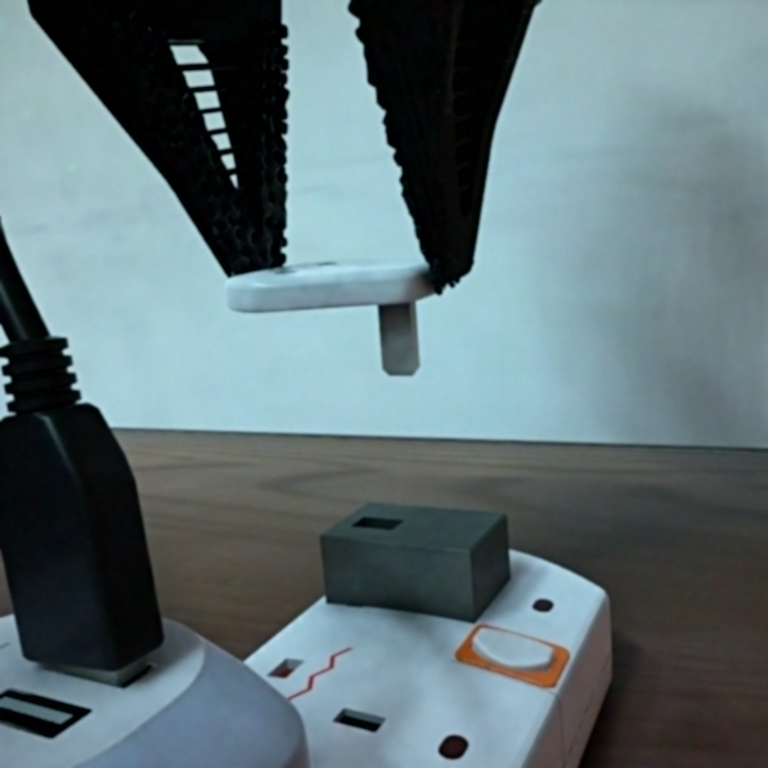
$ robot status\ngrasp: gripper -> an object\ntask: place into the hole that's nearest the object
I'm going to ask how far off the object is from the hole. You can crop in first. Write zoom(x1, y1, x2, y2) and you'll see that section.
zoom(230, 190, 620, 580)
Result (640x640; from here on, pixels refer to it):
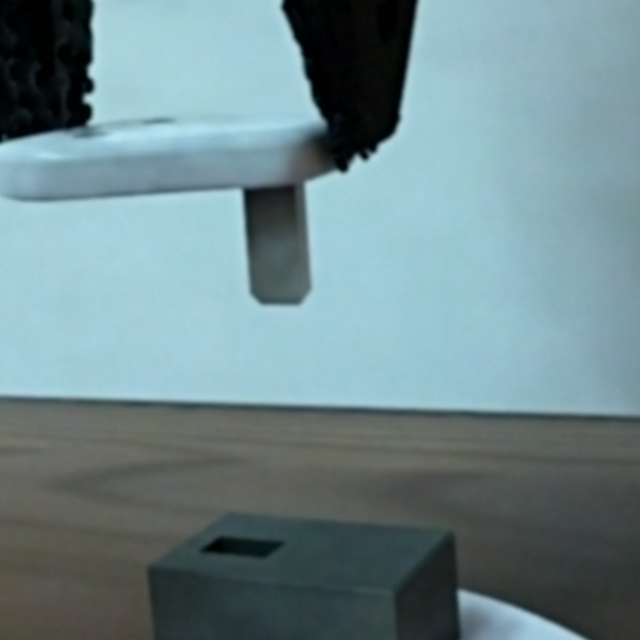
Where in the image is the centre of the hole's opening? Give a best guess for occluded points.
(242, 546)
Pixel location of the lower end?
(281, 304)
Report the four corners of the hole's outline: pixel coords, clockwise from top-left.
(197, 551), (220, 536), (286, 542), (265, 558)
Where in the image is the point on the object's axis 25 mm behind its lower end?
(269, 124)
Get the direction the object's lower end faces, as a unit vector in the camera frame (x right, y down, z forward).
[0.07, 0.97, 0.22]
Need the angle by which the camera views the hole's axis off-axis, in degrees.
70.9 deg
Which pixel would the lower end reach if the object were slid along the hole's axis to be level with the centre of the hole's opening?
(299, 534)
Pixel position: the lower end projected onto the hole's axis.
(222, 312)
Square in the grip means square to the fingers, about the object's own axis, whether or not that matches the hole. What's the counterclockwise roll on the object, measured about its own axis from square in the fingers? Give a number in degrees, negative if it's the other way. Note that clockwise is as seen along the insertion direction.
1.7
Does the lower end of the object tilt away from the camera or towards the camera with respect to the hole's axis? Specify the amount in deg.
away, 3.5 deg
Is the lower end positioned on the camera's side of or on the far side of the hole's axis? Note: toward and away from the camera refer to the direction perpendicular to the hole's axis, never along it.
far side
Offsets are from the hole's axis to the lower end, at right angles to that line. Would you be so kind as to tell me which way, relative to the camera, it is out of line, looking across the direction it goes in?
Away from the camera
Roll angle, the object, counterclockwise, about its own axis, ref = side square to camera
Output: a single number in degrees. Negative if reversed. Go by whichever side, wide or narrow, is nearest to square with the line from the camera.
-23.6
